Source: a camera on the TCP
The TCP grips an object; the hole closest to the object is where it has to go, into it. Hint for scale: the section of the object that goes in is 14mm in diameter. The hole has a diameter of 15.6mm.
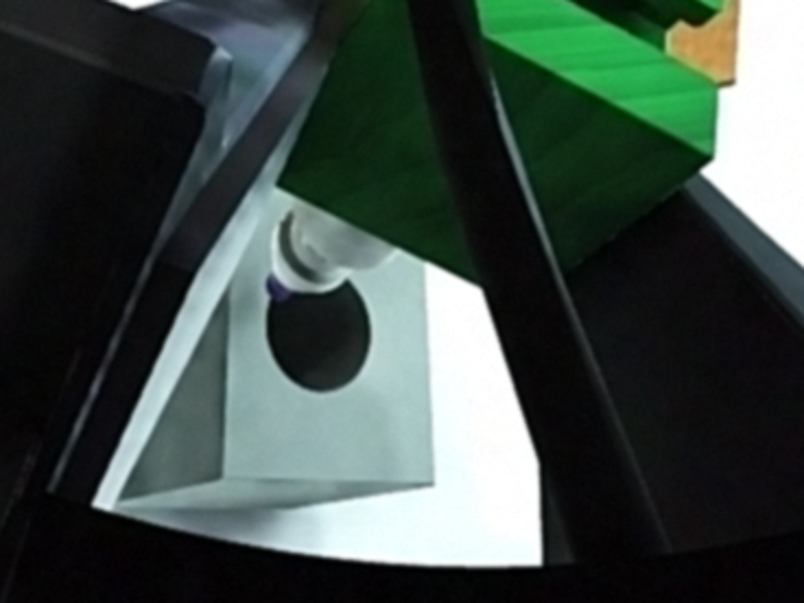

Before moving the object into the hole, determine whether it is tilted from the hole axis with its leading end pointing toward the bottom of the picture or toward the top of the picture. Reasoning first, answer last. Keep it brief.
Leading end at (274, 290)
50 mm back along its center line: (460, 90)
If it were straight, that would be at (530, 180)
The difference has a component of 108.8 px toward the top of the picture
At about 10.71 px/mm, that's 108.8 / 10.71 = 10.2 mm
Its rear end leans asin(10.2 / 50) = 12° that way, so its leading end points toward the bottom of the picture
So: down
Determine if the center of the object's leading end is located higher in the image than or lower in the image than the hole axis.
higher
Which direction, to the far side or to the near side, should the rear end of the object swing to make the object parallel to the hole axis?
far side
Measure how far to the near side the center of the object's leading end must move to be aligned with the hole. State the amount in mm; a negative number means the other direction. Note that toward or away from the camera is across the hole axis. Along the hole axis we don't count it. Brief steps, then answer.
Leading end at (274, 290), hole at (319, 327)
Gap along the axis ≈ 3.1 mm
Pushed straight in, it lands at (263, 295)
Its miss has a component of 43.9 px to the near side
Scale that way ≈ 6.85 px/mm
Offset = 43.9 / 6.85 = 6.4 mm
So: -6.4
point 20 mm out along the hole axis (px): (407, 295)
